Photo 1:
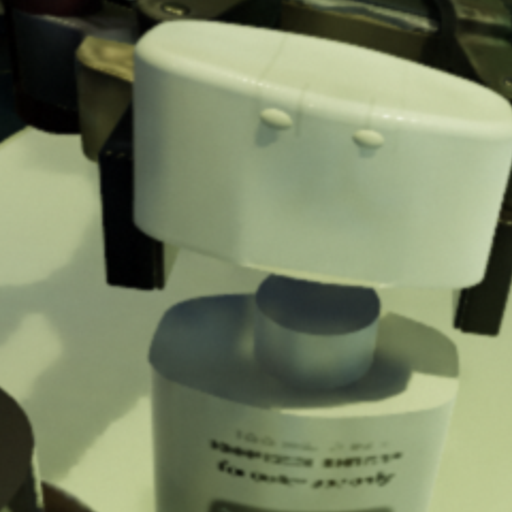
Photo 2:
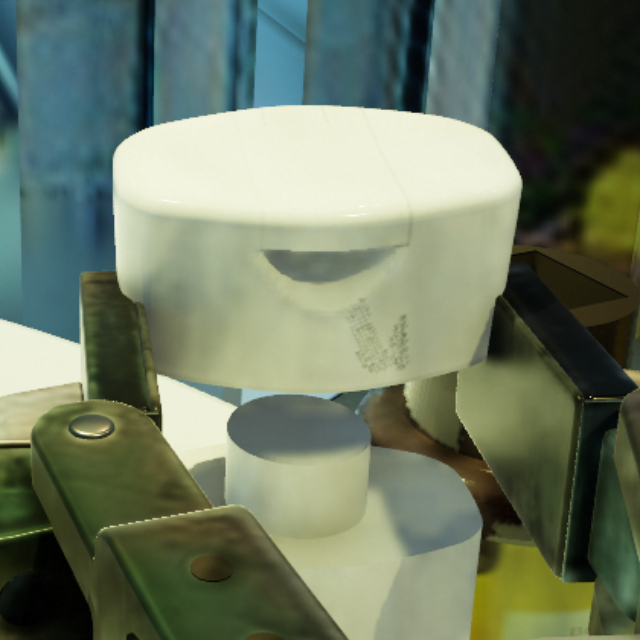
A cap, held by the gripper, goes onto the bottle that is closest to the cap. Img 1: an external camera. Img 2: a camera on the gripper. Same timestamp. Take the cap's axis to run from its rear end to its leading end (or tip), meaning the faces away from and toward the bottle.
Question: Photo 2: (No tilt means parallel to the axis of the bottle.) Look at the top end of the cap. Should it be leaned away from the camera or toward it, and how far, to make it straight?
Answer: Away from the camera, 8.4 degrees
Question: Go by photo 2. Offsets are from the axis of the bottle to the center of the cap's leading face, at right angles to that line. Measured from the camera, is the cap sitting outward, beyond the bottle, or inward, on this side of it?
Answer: Outward
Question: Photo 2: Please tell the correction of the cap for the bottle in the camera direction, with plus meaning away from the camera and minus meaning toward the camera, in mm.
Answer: -2.7 mm
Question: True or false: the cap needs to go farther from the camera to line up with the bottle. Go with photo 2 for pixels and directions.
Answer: False
